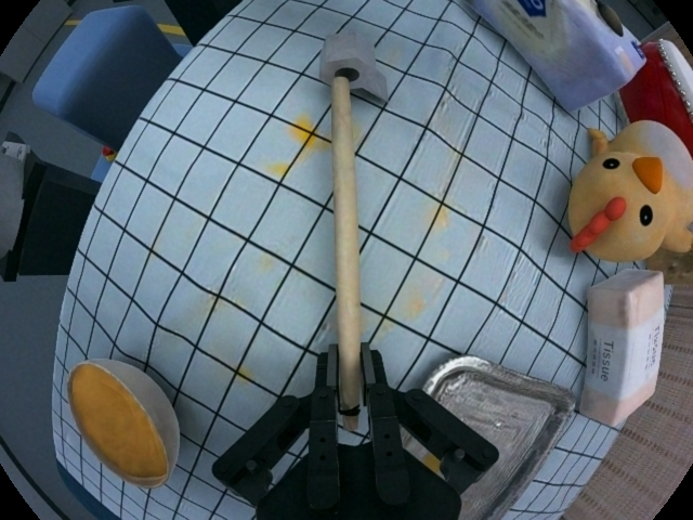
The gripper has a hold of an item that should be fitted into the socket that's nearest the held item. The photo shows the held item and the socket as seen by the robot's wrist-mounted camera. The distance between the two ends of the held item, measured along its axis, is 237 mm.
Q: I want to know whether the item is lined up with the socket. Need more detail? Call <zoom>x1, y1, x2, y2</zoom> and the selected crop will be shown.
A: <zoom>310, 40, 420, 150</zoom>
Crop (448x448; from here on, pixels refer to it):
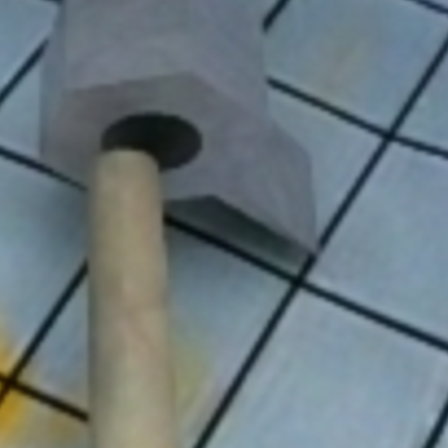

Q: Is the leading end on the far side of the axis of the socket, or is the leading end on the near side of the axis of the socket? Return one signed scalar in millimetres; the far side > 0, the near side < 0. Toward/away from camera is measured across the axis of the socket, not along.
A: 1

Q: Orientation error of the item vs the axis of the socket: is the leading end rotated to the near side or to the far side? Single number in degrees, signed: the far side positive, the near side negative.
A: -1

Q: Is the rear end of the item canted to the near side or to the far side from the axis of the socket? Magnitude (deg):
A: Far side, 1°
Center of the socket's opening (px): (151, 144)
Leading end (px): (123, 165)
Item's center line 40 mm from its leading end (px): (129, 360)
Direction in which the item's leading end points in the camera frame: [-0.03, -1.00, 0.01]
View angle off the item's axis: 52°
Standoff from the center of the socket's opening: 4 mm
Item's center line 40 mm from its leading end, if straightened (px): (123, 358)
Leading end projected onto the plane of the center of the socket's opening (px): (123, 149)
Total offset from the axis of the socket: 5 mm
